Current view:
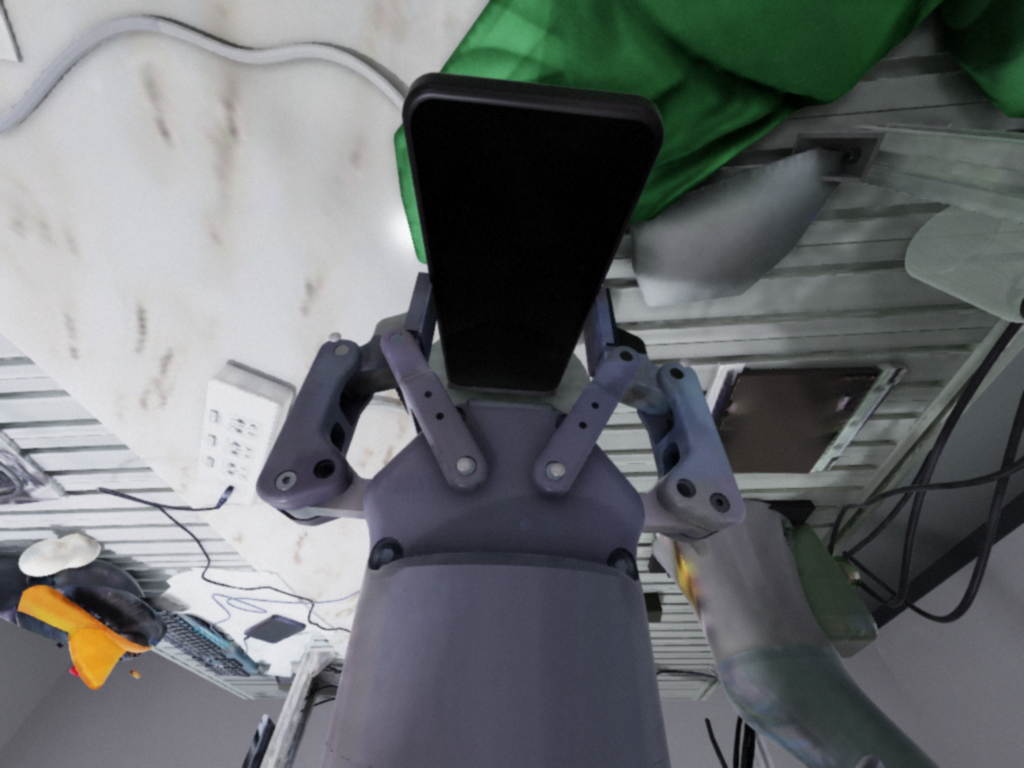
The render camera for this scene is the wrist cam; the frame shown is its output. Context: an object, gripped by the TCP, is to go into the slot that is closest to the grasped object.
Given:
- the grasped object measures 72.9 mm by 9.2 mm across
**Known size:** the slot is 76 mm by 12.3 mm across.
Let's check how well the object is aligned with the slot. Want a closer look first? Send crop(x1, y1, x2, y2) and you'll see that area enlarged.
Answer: crop(190, 10, 780, 600)
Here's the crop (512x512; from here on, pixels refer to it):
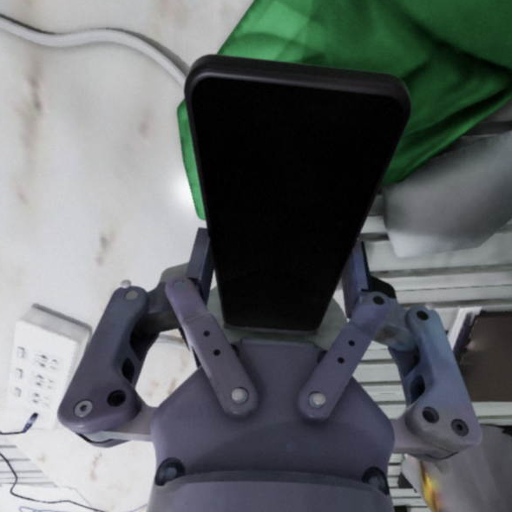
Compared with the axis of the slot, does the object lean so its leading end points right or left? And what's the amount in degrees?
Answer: Left, 1°
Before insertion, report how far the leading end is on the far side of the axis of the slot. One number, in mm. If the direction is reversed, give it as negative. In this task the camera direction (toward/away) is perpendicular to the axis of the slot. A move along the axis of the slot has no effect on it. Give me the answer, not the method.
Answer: -4.6
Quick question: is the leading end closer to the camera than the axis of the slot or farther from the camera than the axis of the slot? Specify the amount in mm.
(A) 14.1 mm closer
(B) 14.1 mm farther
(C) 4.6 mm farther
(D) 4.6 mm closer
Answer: D
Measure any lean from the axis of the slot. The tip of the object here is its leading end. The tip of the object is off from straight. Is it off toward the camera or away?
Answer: away
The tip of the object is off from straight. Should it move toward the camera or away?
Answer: toward
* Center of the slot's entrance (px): [271, 326]
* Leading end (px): [271, 324]
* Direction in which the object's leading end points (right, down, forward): [-0.08, 0.44, 0.89]
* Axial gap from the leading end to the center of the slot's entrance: 7.6 mm
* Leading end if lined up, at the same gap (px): [271, 320]
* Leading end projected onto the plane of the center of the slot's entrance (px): [270, 330]
